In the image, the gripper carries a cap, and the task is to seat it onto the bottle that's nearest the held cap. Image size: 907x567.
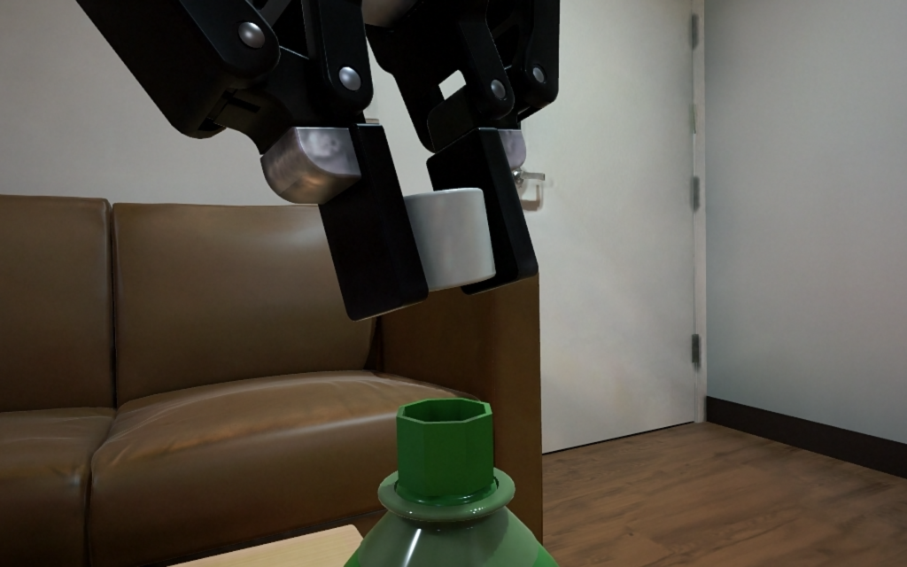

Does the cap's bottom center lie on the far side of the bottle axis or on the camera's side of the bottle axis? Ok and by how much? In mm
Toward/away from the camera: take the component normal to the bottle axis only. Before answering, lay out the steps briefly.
Bottom at (433, 286), bottle at (444, 409)
Gap along the axis ≈ 30.9 mm
Pushed straight on, it lands at (437, 416)
Its miss has a component of 6.0 px towards the camera
Scale that way ≈ 1.12 px/mm
Offset = 6.0 / 1.12 = 5.4 mm
So: 5.4 mm to the camera's side

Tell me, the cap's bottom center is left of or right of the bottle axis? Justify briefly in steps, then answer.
Bottom at (433, 286), bottle at (444, 409)
Gap along the axis ≈ 30.9 mm
Pushed straight on, it lands at (437, 416)
Its miss has a component of 7.4 px left
Scale that way ≈ 4.13 px/mm
Offset = 7.4 / 4.13 = 1.8 mm
So: Left

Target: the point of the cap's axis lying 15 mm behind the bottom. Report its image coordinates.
(422, 222)

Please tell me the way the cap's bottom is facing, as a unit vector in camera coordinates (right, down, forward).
[0.16, 0.98, 0.07]

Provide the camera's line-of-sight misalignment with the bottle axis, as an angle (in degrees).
75

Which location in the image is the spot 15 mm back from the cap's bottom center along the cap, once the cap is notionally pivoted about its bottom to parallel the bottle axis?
(431, 222)
